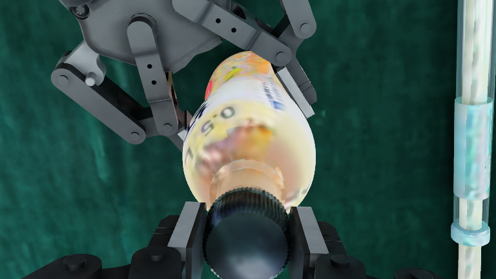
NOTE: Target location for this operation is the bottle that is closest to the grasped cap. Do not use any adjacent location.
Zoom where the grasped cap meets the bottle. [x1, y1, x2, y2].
[200, 139, 340, 279]
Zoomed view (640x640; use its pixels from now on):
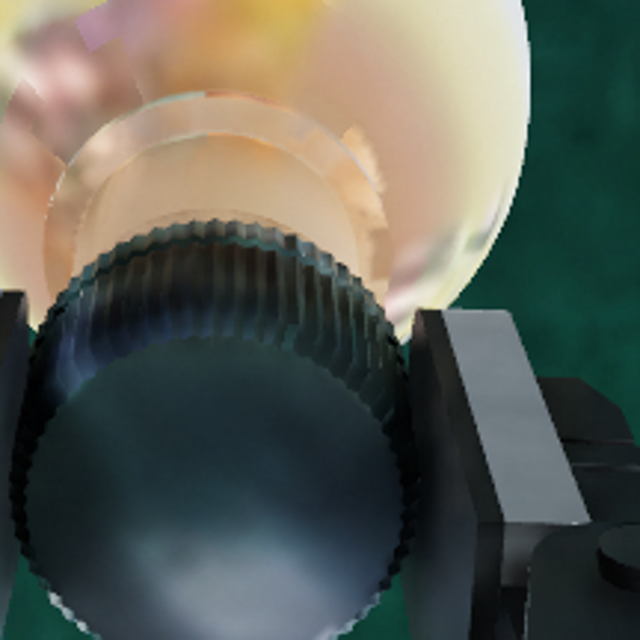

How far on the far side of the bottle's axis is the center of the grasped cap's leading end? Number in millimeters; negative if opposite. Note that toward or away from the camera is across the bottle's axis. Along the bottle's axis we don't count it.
+0.3
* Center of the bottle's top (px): [214, 346]
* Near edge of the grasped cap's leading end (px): [222, 218]
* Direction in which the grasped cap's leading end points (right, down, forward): [0.01, -0.28, 0.96]
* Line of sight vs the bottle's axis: 29°
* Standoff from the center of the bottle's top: 7.4 mm
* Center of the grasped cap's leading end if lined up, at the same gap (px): [213, 393]
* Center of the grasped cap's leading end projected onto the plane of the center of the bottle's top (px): [218, 349]
